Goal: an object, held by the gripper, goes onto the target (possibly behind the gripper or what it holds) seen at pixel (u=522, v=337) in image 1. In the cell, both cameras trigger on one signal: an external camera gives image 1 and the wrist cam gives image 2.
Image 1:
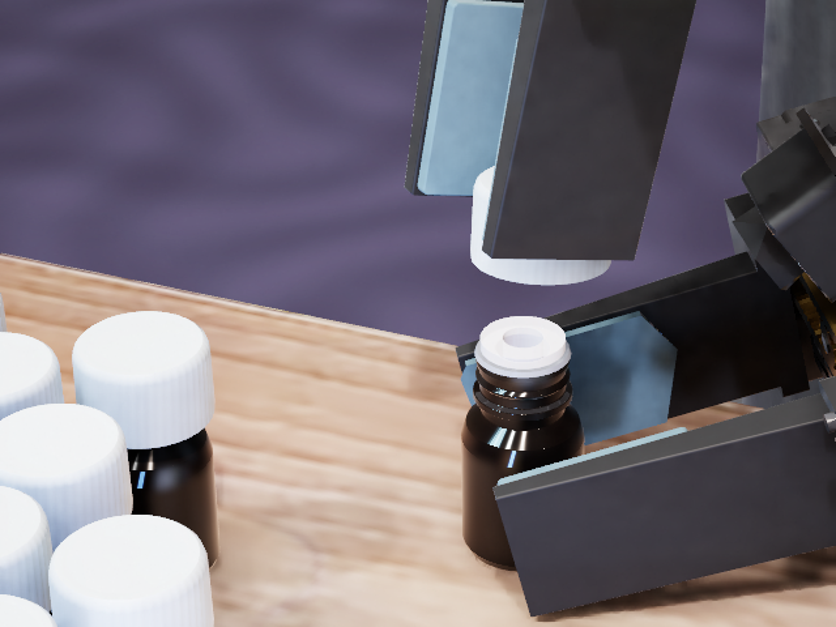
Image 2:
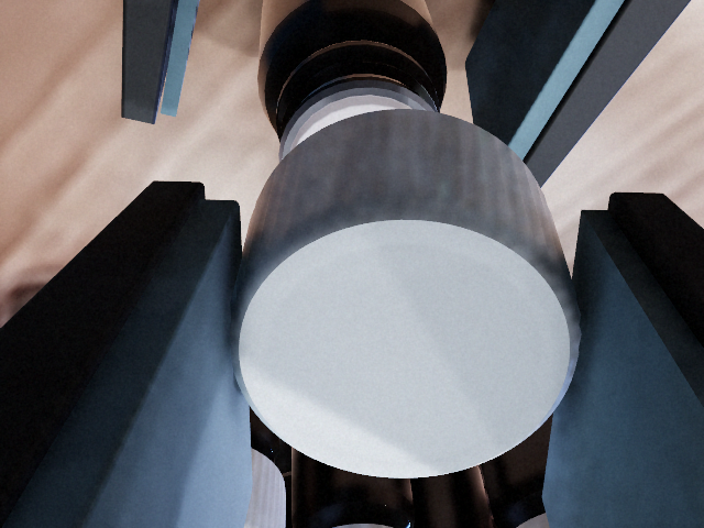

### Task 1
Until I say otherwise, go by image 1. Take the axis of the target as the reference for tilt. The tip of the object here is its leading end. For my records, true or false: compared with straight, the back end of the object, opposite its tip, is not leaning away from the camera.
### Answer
False
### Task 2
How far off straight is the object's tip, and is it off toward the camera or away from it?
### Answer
7°, toward the camera
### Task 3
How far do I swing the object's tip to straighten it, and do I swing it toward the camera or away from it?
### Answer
7°, away from the camera
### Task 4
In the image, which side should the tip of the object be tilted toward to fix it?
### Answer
Right
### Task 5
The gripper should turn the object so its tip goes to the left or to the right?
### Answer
So the tip goes to the right.
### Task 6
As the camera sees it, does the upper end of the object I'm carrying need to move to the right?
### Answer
No
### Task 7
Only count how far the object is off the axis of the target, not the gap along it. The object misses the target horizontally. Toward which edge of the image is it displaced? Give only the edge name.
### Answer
right
